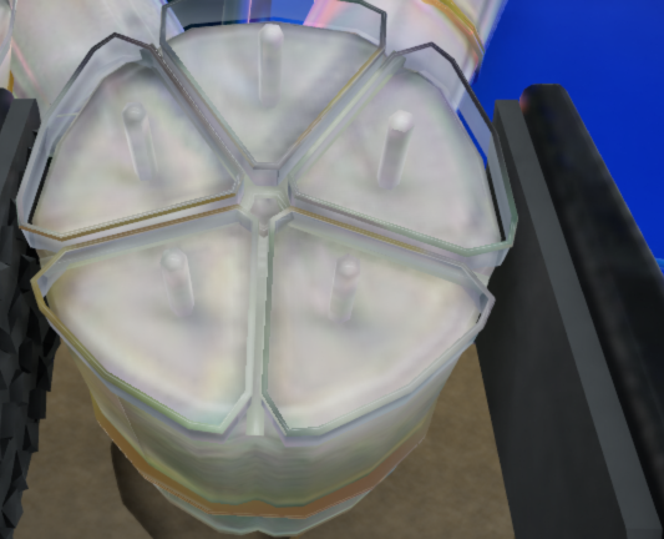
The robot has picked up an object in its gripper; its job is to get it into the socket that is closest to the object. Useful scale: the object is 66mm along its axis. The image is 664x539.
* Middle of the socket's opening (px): (224, 451)
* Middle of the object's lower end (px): (264, 389)
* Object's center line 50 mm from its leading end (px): (264, 236)
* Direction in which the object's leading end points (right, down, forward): [0.03, 0.37, 0.93]
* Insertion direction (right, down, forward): [-0.22, 0.36, 0.91]
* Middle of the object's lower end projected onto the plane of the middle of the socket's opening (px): (190, 468)

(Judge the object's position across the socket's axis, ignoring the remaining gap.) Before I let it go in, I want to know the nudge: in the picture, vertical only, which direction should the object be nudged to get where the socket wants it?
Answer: Up

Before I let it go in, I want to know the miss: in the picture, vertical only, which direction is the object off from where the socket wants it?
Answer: Down

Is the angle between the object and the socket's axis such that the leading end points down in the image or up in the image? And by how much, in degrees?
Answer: 0°

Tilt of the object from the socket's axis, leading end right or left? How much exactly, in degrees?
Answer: Right, 14°
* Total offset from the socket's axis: 6.9 mm
